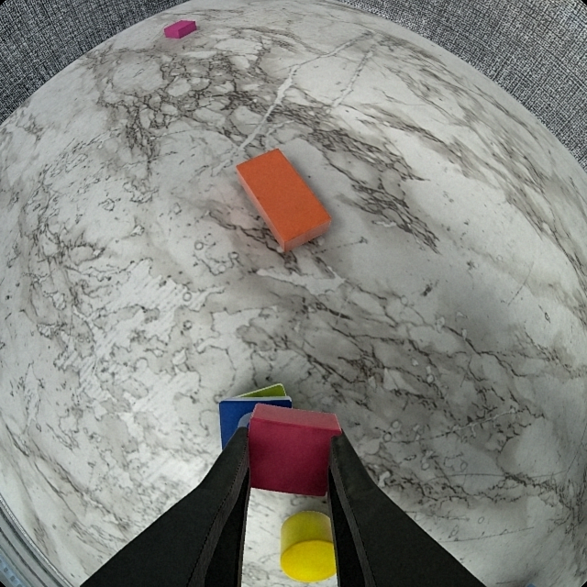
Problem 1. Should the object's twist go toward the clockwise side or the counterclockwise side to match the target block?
counterclockwise

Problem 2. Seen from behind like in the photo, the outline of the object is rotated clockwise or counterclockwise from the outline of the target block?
clockwise

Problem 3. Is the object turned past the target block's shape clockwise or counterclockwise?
clockwise

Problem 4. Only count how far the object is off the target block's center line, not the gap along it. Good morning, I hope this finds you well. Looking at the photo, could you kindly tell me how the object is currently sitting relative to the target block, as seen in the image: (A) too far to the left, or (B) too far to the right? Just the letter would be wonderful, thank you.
B

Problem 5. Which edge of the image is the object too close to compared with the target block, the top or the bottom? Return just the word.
bottom

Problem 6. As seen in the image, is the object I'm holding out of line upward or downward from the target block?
downward

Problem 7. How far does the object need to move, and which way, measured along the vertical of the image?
1.0 mm toward the top

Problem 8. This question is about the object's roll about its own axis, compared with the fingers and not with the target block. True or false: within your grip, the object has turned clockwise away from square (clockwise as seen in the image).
True

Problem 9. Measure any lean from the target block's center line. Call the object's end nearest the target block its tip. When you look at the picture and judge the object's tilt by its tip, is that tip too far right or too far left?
The tip is too far right.

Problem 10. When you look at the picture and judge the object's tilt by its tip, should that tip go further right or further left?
The tip should go further left.

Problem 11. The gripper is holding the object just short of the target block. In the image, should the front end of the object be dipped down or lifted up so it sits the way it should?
down

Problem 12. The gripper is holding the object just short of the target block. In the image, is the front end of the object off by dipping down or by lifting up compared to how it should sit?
up
